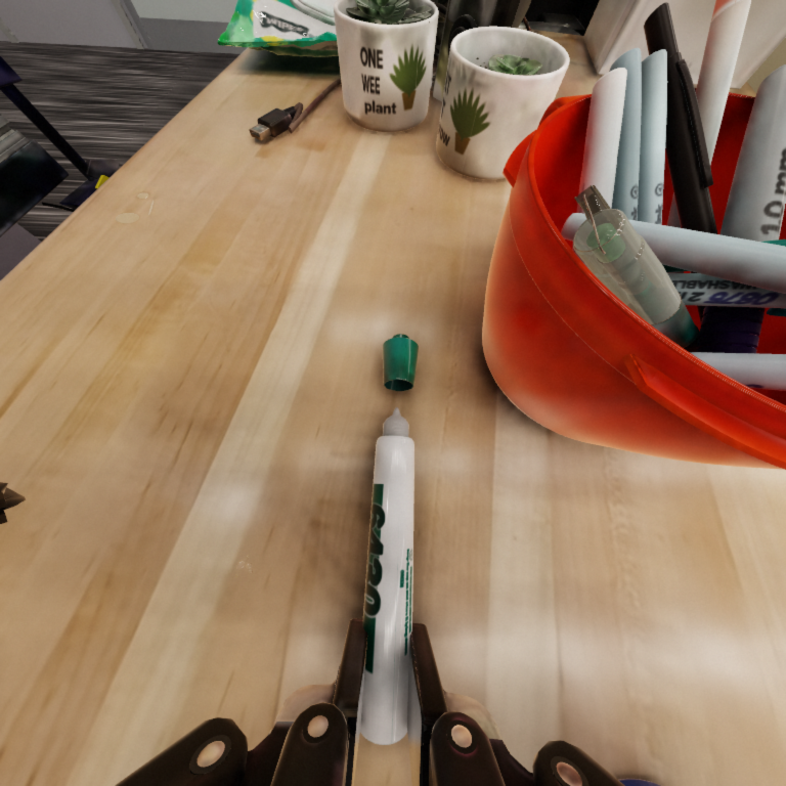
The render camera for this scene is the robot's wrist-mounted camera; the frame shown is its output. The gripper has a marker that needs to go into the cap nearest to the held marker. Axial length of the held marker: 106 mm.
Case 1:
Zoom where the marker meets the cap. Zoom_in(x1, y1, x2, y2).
zoom_in(310, 360, 470, 520)
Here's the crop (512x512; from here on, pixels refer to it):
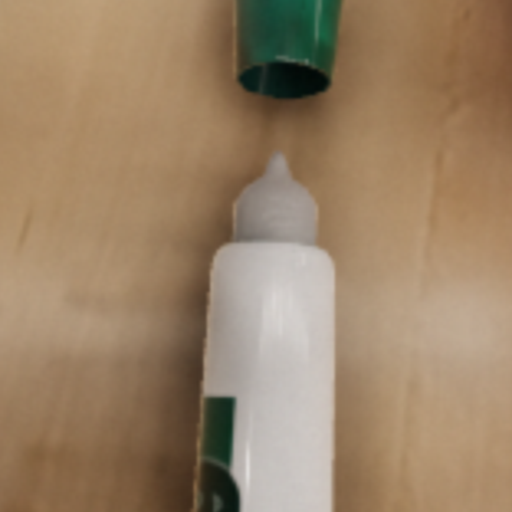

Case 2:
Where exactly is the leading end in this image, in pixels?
(278, 152)

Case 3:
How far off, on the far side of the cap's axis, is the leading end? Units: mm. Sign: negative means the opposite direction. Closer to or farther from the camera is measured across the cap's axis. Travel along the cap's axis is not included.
0

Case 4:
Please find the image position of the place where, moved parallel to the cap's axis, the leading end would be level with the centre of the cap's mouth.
(281, 80)

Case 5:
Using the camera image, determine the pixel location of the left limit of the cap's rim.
(238, 79)

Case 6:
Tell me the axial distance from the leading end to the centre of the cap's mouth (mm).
12 mm

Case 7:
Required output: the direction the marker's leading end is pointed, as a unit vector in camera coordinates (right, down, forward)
[0.05, -0.93, 0.36]

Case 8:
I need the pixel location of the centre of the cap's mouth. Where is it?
(284, 81)

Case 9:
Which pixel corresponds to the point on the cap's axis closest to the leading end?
(280, 152)
